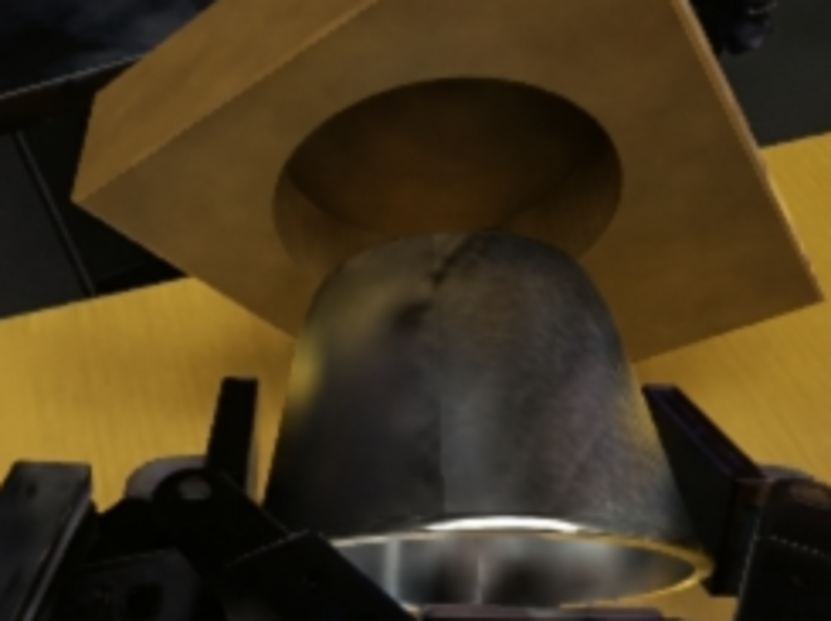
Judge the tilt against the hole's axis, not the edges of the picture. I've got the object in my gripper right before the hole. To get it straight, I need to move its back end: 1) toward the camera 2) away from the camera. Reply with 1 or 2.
1
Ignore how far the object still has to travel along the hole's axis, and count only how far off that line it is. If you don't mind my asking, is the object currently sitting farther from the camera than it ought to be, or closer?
farther
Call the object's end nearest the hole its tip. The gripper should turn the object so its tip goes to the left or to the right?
So the tip goes to the left.
